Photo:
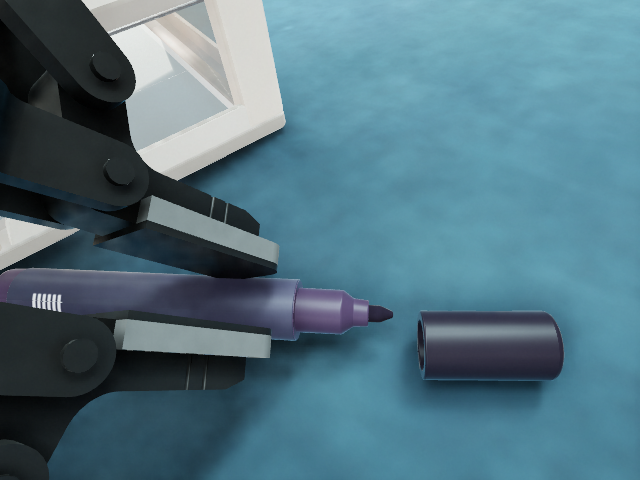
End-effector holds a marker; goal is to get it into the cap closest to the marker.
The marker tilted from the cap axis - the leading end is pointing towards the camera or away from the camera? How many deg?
0 degrees
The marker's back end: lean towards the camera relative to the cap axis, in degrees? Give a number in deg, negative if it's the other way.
0
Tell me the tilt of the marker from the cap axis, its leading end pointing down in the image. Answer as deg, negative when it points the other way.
3
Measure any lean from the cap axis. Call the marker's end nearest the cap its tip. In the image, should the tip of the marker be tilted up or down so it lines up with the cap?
up
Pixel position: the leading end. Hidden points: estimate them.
(393, 314)
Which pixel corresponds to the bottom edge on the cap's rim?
(422, 369)
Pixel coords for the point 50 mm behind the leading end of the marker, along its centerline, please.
(212, 305)
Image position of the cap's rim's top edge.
(419, 320)
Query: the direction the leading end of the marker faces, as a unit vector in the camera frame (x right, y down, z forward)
[0.99, 0.03, -0.12]
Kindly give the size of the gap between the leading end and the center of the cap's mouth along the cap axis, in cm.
0.69 cm
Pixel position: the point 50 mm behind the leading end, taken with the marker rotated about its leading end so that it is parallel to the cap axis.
(211, 315)
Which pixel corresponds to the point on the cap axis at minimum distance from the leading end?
(394, 344)
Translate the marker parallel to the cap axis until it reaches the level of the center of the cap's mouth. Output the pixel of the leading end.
(419, 314)
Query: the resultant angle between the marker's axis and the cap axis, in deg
3 degrees
